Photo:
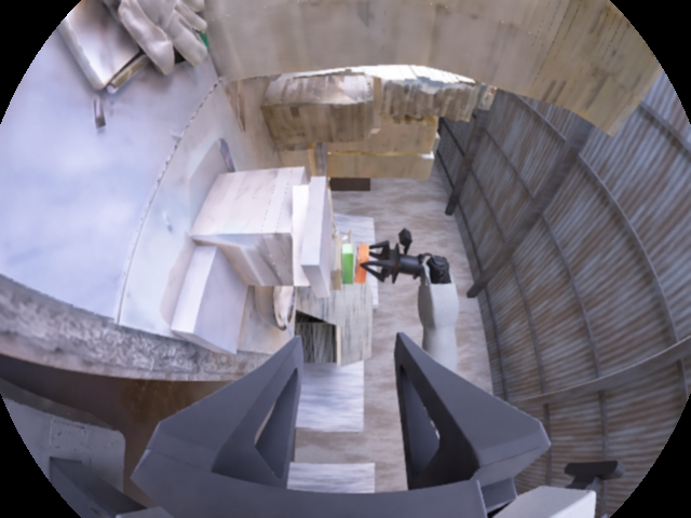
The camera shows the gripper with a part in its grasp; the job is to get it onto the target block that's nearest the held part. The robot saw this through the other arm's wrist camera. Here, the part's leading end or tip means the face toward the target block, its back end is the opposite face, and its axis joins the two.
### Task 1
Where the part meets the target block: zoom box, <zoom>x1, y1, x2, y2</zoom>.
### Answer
<zoom>300, 200, 410, 310</zoom>
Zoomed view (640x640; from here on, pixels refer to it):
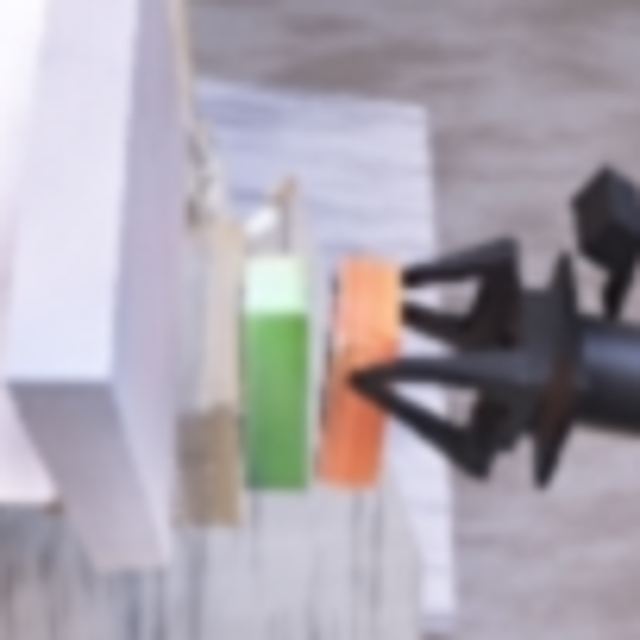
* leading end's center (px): (326, 370)
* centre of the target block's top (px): (309, 372)
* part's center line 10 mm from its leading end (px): (346, 372)
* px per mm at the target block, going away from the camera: 0.0
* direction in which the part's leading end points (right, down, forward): [-0.99, -0.10, 0.03]
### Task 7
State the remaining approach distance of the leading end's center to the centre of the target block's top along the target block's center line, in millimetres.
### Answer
Unclear from this far: about 0 to 59 mm. A closer look would help.
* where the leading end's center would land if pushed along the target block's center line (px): (308, 370)
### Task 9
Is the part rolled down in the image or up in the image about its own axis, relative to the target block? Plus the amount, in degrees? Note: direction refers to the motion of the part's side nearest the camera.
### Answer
13° down
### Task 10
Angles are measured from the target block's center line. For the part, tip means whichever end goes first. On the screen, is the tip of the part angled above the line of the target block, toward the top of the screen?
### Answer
Yes
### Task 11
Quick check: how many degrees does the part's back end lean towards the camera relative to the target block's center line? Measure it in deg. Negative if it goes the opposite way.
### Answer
0
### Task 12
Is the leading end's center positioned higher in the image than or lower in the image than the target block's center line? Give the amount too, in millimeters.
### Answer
Unclear from this view: somewhere between 8 mm higher and 5 mm lower. A closer look or another angle would help.
